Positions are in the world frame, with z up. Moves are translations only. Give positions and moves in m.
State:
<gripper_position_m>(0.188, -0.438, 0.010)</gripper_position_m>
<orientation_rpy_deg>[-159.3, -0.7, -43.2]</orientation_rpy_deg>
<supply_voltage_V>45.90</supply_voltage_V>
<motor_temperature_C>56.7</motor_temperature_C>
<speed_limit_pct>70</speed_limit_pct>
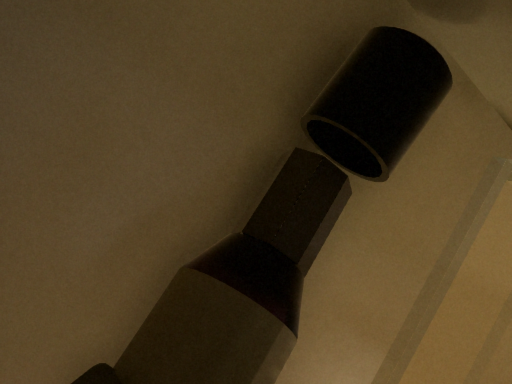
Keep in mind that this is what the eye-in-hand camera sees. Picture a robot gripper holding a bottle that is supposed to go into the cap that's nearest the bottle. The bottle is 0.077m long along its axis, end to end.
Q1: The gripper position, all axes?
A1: (0.188, -0.438, 0.010)
